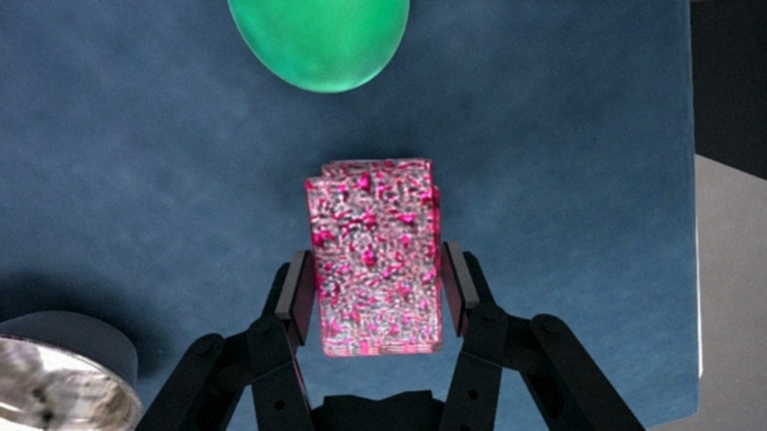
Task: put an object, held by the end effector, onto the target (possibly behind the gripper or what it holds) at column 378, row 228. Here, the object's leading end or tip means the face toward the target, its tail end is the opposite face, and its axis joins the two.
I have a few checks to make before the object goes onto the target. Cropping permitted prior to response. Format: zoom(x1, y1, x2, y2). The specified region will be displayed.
zoom(250, 90, 550, 390)
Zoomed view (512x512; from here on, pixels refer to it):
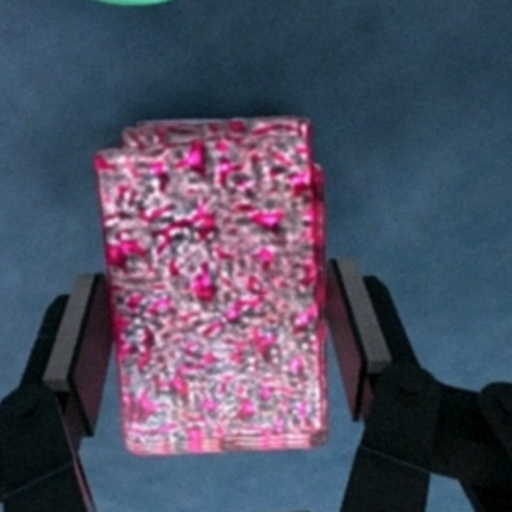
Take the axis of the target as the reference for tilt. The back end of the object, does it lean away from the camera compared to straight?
No
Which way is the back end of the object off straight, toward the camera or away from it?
Toward the camera, by 22°.
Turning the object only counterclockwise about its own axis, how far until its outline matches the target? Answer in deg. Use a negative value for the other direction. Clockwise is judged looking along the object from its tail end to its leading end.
1
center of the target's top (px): [220, 236]
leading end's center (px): [224, 314]
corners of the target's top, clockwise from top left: [117, 128], [302, 114], [299, 320], [155, 331]
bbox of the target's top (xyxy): [117, 114, 302, 331]
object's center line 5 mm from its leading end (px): [224, 320]
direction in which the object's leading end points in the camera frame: [0.00, -0.16, 0.99]
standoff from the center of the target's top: 42.6 mm
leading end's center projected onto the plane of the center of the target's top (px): [220, 234]
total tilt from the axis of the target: 22°
